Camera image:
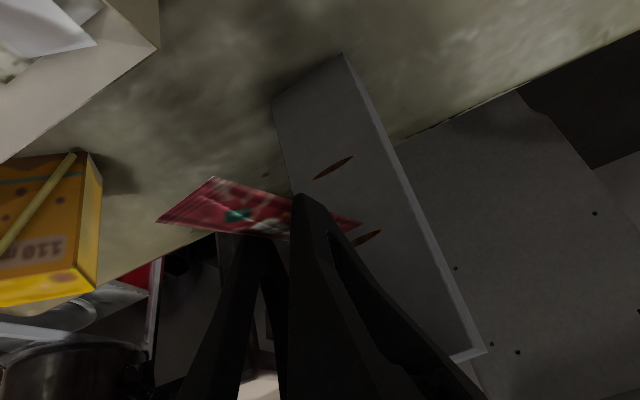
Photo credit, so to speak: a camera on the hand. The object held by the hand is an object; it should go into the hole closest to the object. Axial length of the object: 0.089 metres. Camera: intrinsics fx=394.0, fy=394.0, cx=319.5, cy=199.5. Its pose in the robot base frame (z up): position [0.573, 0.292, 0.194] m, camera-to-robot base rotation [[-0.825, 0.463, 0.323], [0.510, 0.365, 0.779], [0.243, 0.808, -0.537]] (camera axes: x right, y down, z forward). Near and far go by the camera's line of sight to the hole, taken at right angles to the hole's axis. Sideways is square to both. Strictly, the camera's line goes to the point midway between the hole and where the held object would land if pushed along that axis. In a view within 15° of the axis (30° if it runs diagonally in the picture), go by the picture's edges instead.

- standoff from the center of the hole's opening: 0.0101 m

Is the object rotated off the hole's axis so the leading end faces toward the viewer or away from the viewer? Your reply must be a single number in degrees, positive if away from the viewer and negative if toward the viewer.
6.4

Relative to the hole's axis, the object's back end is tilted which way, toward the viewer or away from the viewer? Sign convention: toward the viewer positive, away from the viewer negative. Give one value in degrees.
6.4

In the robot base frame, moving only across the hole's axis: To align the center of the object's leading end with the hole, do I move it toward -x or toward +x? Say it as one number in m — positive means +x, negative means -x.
-0.0022
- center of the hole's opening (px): (357, 241)

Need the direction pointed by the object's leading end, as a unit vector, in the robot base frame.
[-0.07, 0.98, -0.18]
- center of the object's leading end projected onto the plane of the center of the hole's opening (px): (352, 241)
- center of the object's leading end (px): (342, 234)

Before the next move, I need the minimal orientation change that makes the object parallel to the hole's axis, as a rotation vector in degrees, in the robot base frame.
[11, 0, -4]

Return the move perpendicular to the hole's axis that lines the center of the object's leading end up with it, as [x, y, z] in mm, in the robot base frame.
[-2.2, 0.0, 1.5]

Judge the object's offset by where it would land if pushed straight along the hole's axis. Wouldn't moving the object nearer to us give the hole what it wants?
Yes

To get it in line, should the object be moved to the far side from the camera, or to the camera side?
To the camera side, 2.5 mm.
